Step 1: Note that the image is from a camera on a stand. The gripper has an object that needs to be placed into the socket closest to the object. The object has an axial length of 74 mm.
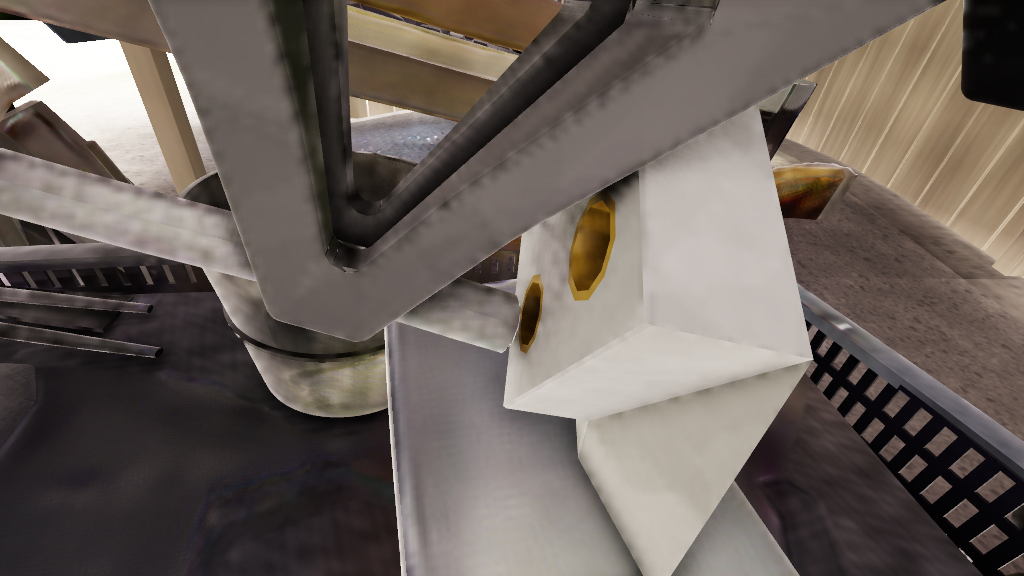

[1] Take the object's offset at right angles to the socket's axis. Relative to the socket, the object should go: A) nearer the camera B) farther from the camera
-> A

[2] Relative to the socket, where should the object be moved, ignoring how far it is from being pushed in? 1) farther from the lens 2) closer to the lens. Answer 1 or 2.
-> 2

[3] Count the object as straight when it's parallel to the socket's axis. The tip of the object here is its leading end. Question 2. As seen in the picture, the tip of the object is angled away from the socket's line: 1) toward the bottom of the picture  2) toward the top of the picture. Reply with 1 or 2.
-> 1

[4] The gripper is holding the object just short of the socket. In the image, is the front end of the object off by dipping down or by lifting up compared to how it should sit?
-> down

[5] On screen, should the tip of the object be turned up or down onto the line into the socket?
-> up

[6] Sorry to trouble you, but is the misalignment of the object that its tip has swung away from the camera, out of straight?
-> Yes

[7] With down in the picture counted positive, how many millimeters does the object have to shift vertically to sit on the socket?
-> -2.7 mm

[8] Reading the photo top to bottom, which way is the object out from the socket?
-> Toward the bottom

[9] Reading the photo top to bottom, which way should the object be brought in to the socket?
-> Toward the top
